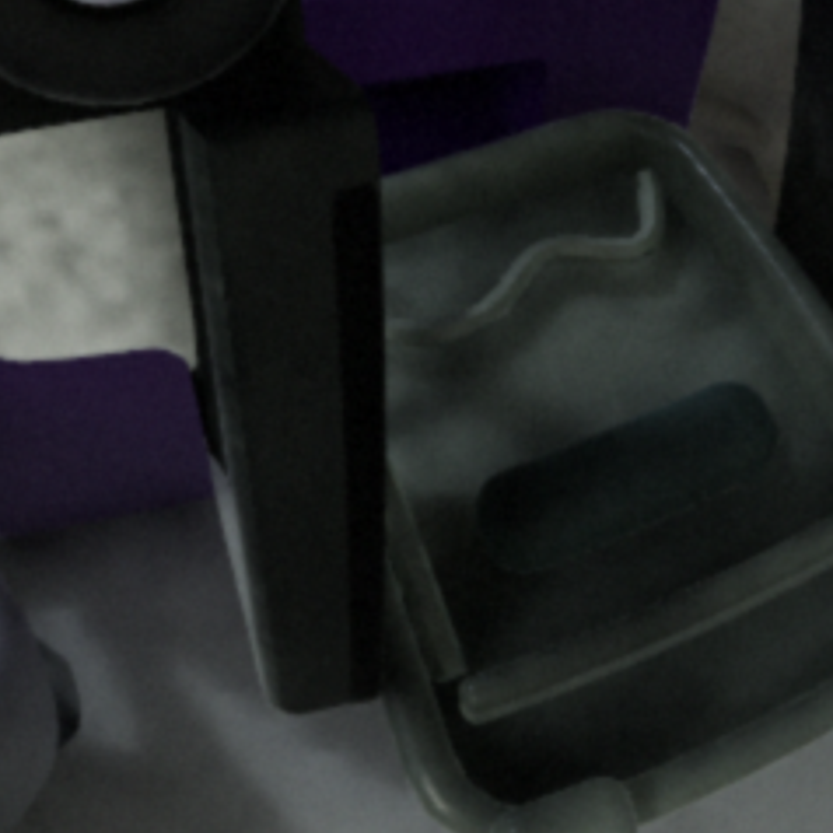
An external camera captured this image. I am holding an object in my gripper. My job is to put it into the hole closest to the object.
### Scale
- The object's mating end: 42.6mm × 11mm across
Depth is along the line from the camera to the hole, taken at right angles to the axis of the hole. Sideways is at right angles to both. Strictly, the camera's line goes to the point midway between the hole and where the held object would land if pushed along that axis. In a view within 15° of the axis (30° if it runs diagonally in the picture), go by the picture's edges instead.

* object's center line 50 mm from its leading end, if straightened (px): [724, 685]
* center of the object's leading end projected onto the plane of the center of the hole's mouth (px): [425, 139]
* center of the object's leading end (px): [456, 189]
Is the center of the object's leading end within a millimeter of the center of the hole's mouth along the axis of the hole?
no
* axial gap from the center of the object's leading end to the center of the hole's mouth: 8.6 mm
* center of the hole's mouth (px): [347, 140]
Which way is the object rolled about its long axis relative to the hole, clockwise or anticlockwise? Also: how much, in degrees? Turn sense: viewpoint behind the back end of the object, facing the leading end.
anticlockwise, 11°
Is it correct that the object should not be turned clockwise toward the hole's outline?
No
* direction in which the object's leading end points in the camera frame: [-0.22, -0.73, 0.65]
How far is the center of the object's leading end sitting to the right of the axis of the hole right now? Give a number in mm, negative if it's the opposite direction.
6.9
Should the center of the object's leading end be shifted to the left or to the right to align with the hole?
left
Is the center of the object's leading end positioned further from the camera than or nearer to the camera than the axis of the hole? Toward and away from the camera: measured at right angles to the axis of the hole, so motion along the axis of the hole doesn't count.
further
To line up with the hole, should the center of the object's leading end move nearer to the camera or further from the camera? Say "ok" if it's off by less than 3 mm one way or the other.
nearer
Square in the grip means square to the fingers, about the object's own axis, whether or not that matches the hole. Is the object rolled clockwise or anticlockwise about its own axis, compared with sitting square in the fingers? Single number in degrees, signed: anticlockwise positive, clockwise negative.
11
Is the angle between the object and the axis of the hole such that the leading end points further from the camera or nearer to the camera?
nearer
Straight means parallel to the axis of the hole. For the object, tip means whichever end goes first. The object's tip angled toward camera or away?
toward
